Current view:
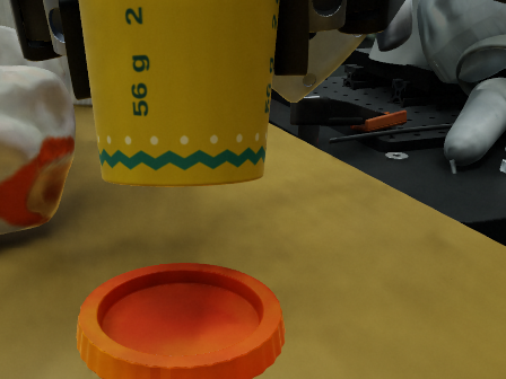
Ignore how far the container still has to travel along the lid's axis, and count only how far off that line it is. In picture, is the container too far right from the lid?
Yes
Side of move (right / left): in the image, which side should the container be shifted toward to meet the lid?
Left
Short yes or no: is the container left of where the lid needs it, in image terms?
No
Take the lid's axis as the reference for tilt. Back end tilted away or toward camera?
away
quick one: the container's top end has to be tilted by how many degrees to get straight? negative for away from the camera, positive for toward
+12°
